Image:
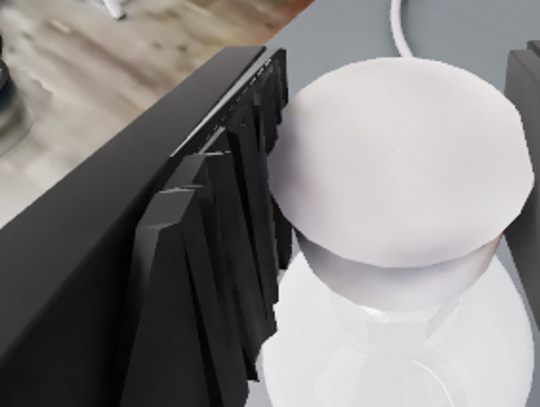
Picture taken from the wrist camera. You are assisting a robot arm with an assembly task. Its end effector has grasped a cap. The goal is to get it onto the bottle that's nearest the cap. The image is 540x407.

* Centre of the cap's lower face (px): (397, 213)
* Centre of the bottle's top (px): (394, 253)
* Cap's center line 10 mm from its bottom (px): (397, 175)
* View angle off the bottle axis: 24°
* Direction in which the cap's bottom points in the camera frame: [0.03, 0.62, 0.79]
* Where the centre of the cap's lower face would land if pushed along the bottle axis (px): (397, 255)
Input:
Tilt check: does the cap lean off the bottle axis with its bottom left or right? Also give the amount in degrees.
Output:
1° left
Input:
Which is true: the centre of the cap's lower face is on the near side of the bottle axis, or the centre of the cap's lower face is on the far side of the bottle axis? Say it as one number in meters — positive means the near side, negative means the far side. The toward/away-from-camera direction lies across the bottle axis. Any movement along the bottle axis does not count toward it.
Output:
0.000
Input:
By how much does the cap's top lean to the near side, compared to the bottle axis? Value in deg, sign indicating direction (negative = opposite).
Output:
-4
